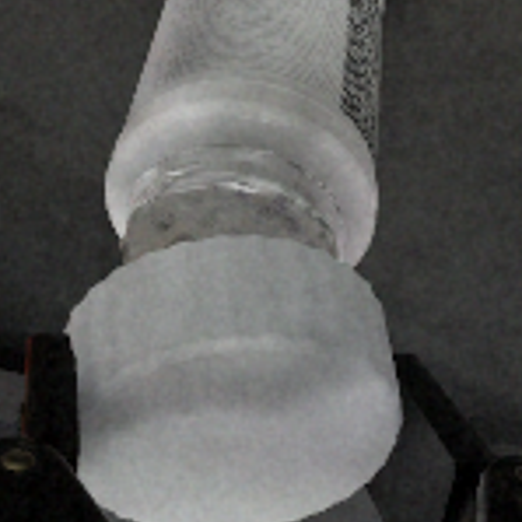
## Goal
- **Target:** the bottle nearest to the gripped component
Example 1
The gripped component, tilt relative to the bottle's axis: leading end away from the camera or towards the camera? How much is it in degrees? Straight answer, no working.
Away, 2°

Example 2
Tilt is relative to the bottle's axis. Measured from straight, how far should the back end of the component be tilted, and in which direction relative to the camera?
2°, away from the camera

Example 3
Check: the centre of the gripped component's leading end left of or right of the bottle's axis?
Right

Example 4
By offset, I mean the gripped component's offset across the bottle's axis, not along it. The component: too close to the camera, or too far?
Too close

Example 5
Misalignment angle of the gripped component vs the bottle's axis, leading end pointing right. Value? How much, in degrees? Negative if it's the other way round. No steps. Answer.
-14

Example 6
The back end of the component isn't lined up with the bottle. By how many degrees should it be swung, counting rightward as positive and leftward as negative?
-14°

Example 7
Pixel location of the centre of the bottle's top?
(227, 265)

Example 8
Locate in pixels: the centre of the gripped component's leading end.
(223, 350)

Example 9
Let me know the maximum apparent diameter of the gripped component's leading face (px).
326 px

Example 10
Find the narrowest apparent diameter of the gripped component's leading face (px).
206 px

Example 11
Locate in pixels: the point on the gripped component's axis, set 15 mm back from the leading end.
(232, 428)

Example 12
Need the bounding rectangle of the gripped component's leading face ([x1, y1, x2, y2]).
[59, 233, 384, 443]

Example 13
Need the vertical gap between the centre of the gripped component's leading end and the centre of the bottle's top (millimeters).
28.7 mm

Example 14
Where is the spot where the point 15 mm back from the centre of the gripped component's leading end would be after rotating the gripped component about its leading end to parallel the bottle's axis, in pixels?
(207, 428)

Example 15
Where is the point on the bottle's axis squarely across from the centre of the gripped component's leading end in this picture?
(201, 391)
